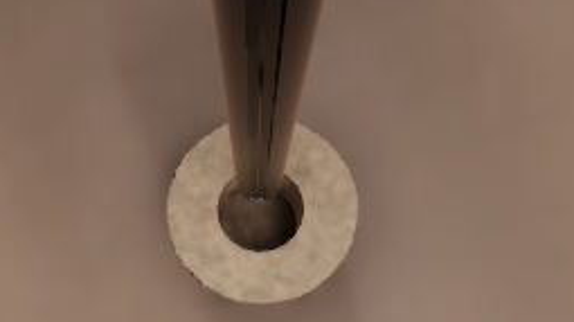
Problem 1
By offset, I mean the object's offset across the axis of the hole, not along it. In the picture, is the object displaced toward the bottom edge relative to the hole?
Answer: No
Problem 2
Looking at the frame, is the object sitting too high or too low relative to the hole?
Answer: Too high
